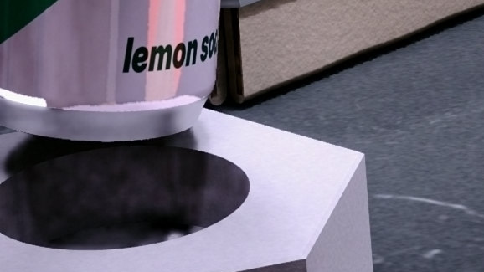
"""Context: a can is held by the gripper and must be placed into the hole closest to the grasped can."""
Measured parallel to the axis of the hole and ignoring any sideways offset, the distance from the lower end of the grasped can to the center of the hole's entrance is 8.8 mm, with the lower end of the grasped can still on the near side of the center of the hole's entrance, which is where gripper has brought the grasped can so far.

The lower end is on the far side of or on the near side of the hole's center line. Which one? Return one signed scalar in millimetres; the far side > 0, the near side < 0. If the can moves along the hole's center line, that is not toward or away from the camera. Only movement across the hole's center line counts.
25.8
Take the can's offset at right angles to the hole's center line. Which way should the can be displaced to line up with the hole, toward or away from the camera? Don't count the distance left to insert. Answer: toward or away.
toward
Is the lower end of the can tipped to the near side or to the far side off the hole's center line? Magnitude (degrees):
5° to the near side
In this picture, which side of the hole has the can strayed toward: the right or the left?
It has strayed toward the left.
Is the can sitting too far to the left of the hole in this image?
Yes
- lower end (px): (88, 112)
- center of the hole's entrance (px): (117, 196)
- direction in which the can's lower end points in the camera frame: [-0.08, 0.95, 0.29]
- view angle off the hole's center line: 68°
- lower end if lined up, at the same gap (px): (113, 156)
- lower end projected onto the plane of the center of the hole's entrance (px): (92, 151)
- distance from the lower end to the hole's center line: 26.1 mm
